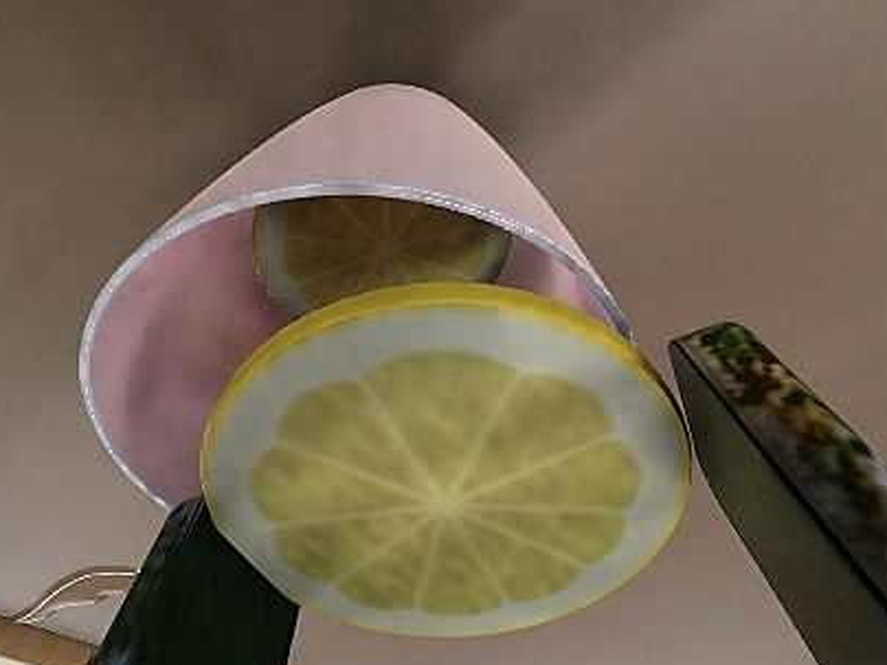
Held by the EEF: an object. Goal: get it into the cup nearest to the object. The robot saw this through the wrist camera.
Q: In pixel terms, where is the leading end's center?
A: [444, 481]

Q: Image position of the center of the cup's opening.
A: [368, 434]

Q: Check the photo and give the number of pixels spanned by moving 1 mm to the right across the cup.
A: 7.3

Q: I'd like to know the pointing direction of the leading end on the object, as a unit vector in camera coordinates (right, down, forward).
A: [0.00, -0.47, 0.88]

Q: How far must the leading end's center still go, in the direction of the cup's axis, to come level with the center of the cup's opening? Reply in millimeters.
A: 7.7 mm

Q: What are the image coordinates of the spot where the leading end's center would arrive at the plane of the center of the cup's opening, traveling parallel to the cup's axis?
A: [442, 431]

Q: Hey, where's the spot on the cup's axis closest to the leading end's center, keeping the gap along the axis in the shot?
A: [362, 484]

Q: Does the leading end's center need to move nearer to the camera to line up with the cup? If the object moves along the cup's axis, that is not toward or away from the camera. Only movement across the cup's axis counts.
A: no

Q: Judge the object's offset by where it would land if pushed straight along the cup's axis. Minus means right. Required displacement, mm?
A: 10.2 mm

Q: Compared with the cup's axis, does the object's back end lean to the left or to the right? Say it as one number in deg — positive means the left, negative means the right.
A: 1.0

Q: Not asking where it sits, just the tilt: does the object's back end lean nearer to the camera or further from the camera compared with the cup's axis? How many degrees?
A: 5.7° nearer

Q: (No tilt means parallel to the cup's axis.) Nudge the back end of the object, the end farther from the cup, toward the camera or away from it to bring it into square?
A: Away from it
